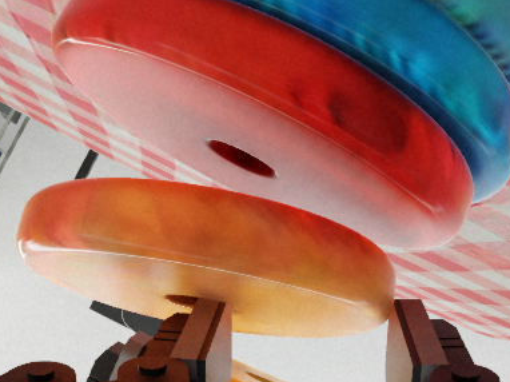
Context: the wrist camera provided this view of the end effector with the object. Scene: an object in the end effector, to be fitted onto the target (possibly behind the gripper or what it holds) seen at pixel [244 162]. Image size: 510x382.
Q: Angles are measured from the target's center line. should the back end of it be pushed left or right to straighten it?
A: left
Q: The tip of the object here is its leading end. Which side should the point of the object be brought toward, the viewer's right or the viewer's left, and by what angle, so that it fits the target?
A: The viewer's right, 15°
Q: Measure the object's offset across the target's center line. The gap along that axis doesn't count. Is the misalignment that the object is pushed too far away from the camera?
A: Yes
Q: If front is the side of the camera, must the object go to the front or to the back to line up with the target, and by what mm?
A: To the front, 14 mm.
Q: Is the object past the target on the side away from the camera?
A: Yes
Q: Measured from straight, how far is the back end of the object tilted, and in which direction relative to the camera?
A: 11°, toward the camera
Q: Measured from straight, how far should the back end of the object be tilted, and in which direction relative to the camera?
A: 11°, away from the camera
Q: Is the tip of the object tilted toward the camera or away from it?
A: away
